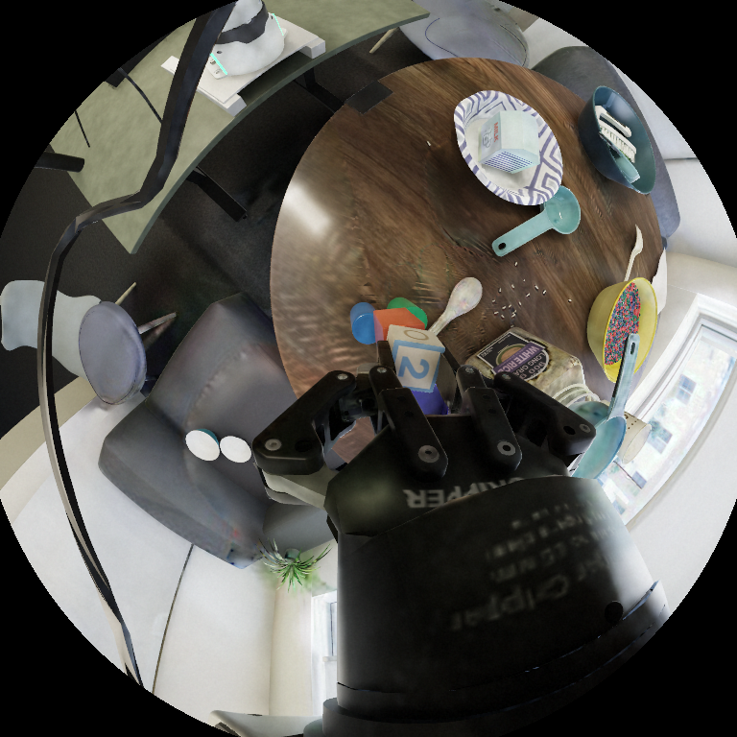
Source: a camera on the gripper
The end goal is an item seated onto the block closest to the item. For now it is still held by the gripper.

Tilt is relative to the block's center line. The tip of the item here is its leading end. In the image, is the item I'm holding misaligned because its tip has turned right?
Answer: Yes
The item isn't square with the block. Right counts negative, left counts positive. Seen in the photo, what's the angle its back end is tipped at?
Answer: 4°
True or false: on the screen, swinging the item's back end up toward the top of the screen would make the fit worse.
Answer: False
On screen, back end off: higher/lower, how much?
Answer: Lower, 2°
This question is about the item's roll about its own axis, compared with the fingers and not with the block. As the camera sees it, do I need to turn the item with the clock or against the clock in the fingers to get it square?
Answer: against
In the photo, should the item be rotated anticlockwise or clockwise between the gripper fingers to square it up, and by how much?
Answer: It should be rotated 8° anticlockwise between the fingers.
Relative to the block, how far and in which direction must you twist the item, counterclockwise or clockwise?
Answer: Twist it 14° counterclockwise.
